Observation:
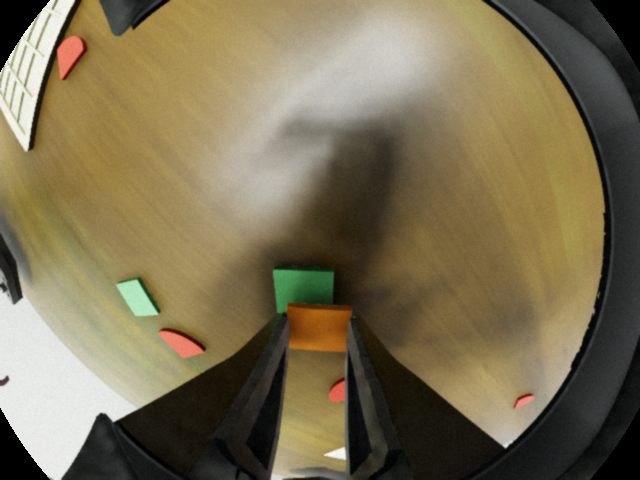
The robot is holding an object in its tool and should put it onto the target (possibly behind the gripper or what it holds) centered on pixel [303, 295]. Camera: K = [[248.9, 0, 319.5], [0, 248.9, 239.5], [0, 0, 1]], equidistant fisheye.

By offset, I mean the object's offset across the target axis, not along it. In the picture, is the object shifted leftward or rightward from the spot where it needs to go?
It's shifted rightward.
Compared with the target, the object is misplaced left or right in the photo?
Right
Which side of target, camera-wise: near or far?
Far.
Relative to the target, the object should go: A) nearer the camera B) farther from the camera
A
